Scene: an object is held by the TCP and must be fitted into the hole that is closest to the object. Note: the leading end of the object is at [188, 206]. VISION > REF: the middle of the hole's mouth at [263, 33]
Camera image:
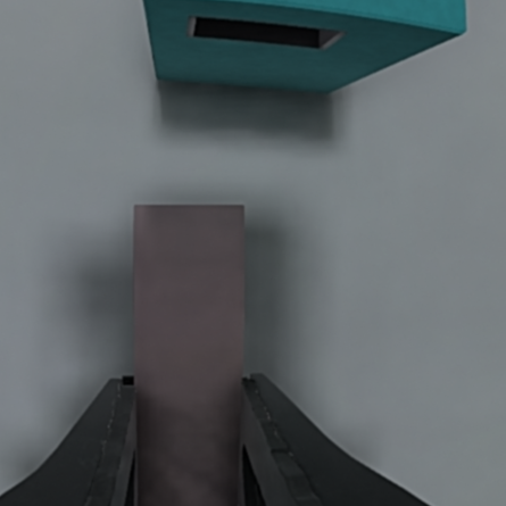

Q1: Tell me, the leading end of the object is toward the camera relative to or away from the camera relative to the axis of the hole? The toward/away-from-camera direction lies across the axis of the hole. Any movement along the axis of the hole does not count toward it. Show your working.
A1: Leading end at [188, 206], hole at [263, 33]
Gap along the axis ≈ 30.4 mm
Pushed straight in, it lands at [198, 43]
Its miss has a component of 14.3 px away from the camera
Scale that way ≈ 1.37 px/mm
Offset = 14.3 / 1.37 = 10.4 mm
Answer: Away

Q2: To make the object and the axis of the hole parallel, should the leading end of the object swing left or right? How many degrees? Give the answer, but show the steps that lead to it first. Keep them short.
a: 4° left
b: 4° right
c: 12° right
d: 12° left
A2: Leading end at [188, 206]
50 mm back along its center line: [187, 461]
If it were straight, that would be at [171, 446]
The difference has a component of 18.2 px right
At about 4.98 px/mm, that's 18.2 / 4.98 = 3.7 mm
Its tail end leans asin(3.7 / 50) = 4° that way, so its leading end points left
Answer: b

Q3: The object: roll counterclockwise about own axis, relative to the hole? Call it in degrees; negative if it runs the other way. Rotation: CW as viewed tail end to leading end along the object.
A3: 1

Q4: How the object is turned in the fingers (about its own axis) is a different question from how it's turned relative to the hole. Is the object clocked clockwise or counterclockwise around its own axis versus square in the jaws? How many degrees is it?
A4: Counterclockwise, 1°

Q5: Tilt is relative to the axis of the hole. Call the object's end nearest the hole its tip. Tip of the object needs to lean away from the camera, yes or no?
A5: No

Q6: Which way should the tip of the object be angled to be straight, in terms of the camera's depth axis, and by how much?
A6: Toward the camera, 7°
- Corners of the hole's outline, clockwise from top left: [196, 17], [340, 32], [319, 48], [192, 36]
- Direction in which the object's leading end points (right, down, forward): [0.00, -1.00, 0.07]
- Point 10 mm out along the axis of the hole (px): [260, 91]
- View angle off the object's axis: 87°
